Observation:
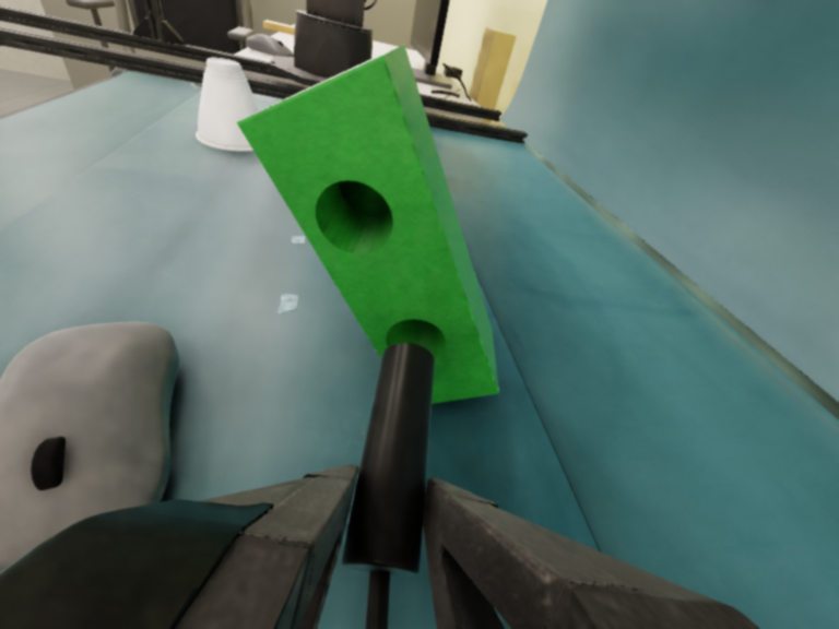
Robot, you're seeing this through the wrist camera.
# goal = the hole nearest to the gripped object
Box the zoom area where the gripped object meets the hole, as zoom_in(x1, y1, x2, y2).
zoom_in(170, 210, 580, 620)
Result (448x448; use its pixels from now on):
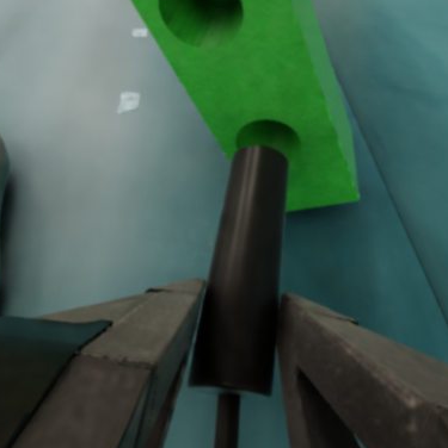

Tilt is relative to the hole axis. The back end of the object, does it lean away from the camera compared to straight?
Yes

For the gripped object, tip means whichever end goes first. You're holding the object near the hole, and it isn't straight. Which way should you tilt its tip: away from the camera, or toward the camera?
away

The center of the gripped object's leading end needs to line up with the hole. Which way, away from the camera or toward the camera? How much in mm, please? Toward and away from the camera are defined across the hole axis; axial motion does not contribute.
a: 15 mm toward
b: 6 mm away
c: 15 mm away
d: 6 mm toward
b

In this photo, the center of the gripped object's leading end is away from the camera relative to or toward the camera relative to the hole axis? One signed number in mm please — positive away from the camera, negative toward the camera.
-6

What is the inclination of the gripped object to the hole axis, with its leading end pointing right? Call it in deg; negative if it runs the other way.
0
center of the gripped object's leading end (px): [260, 161]
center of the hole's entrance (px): [268, 144]
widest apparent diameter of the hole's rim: 66 px
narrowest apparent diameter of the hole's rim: 46 px
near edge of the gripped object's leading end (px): [262, 144]
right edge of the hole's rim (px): [300, 148]
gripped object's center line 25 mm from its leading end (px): [252, 222]
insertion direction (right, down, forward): [0.08, -0.64, 0.76]
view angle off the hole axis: 45°
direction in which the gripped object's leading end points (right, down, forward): [0.09, -0.74, 0.67]
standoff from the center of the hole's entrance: 16 mm
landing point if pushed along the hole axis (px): [264, 133]
